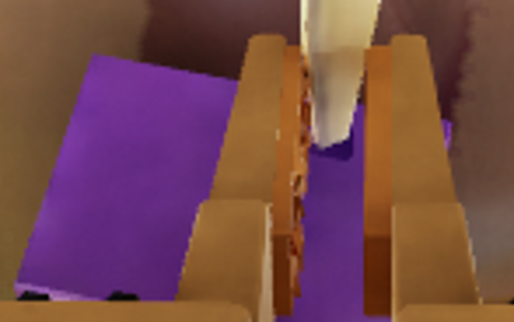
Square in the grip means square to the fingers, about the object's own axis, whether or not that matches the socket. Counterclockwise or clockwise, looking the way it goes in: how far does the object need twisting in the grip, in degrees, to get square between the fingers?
clockwise, 26 degrees

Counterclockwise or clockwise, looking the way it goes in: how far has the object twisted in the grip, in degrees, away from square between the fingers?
counterclockwise, 26 degrees

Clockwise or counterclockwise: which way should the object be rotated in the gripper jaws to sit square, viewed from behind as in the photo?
Clockwise

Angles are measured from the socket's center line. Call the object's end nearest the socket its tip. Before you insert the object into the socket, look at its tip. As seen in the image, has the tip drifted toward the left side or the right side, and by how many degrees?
The left side, 2 degrees

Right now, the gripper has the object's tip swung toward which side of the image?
Left

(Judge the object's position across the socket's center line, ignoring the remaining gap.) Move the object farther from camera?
Yes

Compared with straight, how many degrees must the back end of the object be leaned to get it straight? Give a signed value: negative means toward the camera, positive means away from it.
-2°

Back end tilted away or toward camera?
away

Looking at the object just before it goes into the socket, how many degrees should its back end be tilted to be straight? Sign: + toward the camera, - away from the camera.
+2°

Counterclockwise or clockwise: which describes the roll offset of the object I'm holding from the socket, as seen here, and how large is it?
Counterclockwise, 37°.

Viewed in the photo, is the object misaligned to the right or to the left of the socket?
Right

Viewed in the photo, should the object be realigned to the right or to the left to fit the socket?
Left

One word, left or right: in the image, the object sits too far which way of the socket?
right
